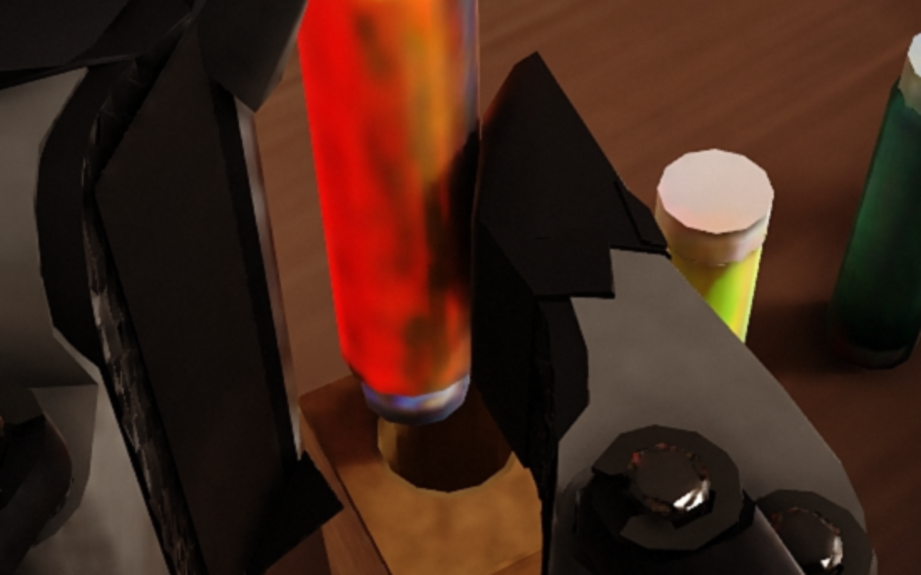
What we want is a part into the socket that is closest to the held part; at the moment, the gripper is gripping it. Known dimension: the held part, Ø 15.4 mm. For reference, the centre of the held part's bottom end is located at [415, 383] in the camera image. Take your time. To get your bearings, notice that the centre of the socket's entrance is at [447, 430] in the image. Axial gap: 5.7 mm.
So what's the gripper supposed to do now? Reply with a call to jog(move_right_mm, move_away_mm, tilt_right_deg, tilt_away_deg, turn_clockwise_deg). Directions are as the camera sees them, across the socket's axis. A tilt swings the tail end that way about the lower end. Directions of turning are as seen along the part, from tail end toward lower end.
jog(3.3, -2.8, 0, -5, 0)
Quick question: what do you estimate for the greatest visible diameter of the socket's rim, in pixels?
140
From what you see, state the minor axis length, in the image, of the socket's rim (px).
117
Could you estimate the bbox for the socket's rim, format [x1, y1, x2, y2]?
[377, 373, 516, 491]
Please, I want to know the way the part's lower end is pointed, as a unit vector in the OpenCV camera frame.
[-0.01, 0.67, 0.74]
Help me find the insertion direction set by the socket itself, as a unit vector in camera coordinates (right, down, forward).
[-0.03, 0.60, 0.80]
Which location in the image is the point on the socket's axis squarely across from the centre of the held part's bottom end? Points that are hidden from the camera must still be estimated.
[446, 403]
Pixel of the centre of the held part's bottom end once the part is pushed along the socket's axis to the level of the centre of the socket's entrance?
[417, 411]
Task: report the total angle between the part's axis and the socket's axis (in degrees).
5.2
